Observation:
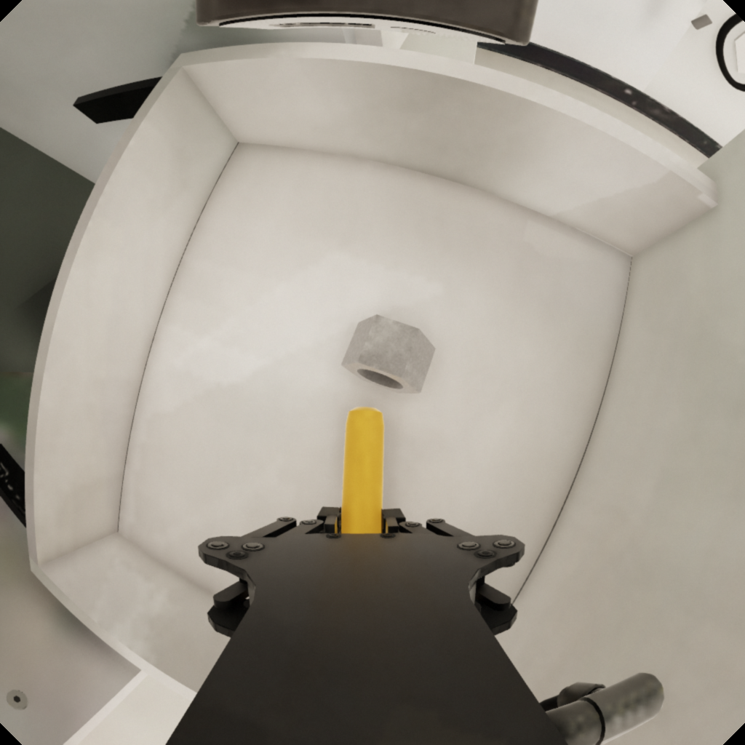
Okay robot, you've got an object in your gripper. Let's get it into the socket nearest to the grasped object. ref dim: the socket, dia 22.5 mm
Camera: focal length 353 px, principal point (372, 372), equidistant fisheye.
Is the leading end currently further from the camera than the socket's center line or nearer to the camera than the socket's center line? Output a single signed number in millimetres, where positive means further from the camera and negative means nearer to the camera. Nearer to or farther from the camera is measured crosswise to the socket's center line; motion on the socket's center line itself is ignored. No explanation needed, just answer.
5.8

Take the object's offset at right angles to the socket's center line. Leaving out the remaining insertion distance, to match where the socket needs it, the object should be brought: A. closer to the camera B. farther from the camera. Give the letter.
A

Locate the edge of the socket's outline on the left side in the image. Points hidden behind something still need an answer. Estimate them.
(357, 370)

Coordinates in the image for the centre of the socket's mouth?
(380, 379)

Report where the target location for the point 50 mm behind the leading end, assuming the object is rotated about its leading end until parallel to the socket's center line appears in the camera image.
(327, 507)

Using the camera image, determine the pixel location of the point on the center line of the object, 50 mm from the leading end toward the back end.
(361, 515)

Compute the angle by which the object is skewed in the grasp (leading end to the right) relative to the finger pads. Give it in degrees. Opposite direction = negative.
1

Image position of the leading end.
(365, 408)

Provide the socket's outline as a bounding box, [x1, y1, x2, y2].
[357, 369, 403, 388]

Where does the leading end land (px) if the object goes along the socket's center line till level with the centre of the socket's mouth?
(376, 380)

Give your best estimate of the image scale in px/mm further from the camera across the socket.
0.5
